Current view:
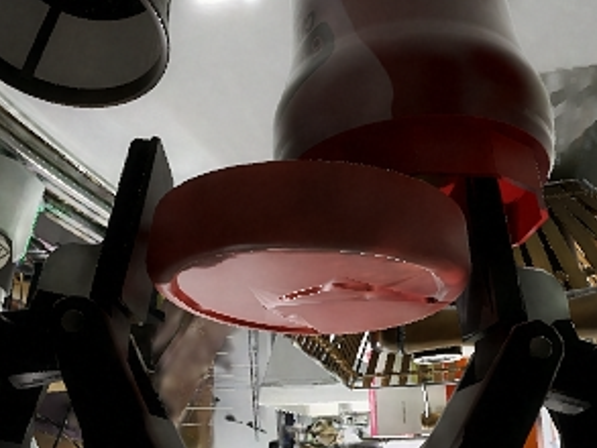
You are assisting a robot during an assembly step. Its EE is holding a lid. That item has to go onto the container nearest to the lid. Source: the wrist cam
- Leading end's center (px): (308, 239)
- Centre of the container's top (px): (421, 233)
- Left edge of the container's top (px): (293, 237)
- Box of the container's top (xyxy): [293, 171, 548, 273]
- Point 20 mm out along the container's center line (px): (427, 318)
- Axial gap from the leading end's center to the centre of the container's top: 4 mm
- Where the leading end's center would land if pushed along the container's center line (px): (309, 221)
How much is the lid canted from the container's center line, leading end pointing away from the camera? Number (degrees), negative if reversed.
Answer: 1
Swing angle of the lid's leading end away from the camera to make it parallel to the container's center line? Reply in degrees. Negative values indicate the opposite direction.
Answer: -1
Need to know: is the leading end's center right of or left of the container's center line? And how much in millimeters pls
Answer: Left, 25 mm
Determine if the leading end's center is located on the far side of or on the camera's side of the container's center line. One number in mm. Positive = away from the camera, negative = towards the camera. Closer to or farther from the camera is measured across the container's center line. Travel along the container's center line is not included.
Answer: -9
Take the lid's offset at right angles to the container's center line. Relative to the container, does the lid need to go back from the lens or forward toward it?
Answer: Back from the lens, 9 mm.
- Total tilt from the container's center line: 1°
